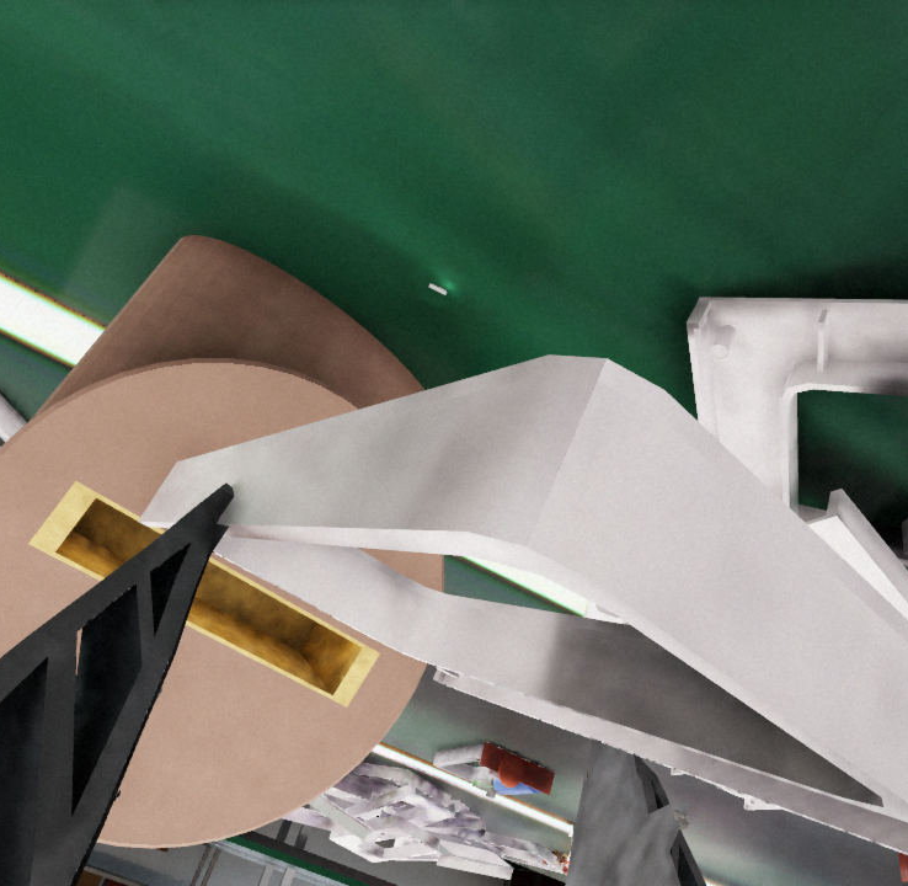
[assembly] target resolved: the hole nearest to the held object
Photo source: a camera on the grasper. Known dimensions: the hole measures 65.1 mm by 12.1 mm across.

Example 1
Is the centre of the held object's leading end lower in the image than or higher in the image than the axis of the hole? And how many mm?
Higher, 10.5 mm
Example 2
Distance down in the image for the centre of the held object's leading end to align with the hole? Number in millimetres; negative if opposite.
10.5
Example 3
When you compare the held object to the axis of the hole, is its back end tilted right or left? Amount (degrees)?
Right, 7°
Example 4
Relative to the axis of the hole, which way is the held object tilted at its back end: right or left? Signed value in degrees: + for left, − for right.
-7
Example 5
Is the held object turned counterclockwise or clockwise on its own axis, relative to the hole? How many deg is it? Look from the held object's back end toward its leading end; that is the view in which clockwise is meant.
Counterclockwise, 1°
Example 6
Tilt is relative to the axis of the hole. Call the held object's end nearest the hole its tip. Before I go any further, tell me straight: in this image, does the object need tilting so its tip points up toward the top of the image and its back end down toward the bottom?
Yes
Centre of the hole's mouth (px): x=224, y=604
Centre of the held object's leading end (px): x=322, y=583
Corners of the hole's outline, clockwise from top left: x=95, y=497, x=362, y=647, x=333, y=695, x=55, y=552
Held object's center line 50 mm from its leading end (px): x=488, y=616
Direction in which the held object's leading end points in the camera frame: [-0.56, 0.09, 0.83]
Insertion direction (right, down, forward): [-0.46, -0.07, 0.88]
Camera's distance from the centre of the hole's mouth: 16.0 cm
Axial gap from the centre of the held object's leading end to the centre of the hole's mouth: 30.7 mm
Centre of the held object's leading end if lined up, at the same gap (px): x=254, y=654
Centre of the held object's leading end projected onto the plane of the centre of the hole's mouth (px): x=282, y=548
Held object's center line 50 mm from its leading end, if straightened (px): x=448, y=691
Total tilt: 11°
